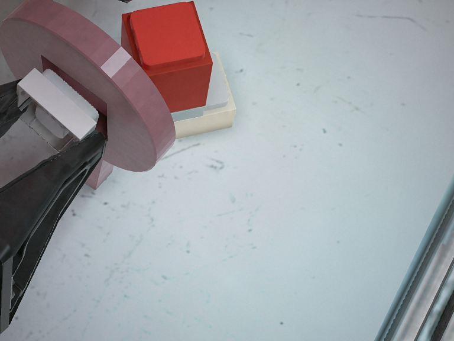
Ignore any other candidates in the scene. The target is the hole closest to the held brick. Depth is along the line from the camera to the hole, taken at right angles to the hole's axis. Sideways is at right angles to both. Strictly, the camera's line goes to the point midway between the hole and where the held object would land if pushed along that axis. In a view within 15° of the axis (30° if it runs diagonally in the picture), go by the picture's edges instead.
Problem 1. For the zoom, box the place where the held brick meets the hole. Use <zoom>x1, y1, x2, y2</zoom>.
<zoom>20, 0, 210, 190</zoom>
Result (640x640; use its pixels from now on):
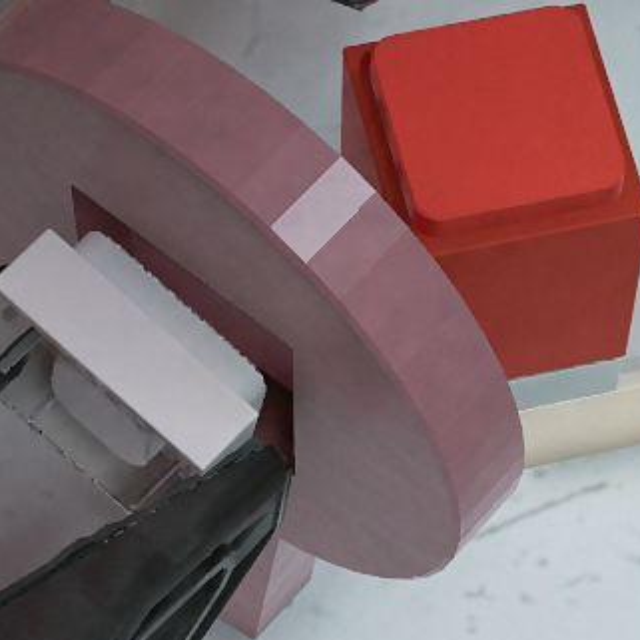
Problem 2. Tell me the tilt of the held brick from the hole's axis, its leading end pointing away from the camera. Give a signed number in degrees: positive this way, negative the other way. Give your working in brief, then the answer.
If it were straight, the held brick would be seen about 70° from end-on
It's seen about 71° from end-on
Its tail end leans 71 - 70 = 1° away from the camera, so its leading end points toward the camera
Answer: -1
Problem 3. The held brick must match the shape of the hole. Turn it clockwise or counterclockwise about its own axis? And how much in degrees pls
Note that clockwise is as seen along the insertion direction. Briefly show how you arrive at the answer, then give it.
Across its leading end, its midline runs from [84, 265] to [258, 419]
Matched to the hole, that would run from [84, 274] to [259, 411]
So it's rolled about 10° clockwise
Answer: 10 degrees counterclockwise
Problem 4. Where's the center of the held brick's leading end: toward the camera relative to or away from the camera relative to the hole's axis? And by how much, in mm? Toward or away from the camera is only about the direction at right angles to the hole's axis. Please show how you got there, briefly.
Leading end at [171, 342], hole at [185, 334]
Gap along the axis ≈ 2.5 mm
Pushed straight in, it lands at [185, 328]
Its miss has a component of 4.3 px toward the camera
Scale that way ≈ 2.92 px/mm
Offset = 4.3 / 2.92 = 1.5 mm
Answer: 1.5 mm toward
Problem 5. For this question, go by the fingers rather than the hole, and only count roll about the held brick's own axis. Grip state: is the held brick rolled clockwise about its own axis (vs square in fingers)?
yes
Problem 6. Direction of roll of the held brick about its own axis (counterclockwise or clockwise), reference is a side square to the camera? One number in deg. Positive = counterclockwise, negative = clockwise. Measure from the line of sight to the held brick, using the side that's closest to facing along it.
11
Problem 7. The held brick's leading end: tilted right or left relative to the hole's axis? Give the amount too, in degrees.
1 degree right
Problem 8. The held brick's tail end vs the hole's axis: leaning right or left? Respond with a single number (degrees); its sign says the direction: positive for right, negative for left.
-1
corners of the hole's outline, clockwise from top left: [70, 183], [292, 347], [295, 477], [87, 321]
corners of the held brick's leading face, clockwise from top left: [92, 220], [271, 378], [246, 458], [77, 309]
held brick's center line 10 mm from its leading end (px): [112, 400]
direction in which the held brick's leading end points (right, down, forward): [0.62, -0.69, 0.37]
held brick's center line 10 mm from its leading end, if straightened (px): [114, 401]
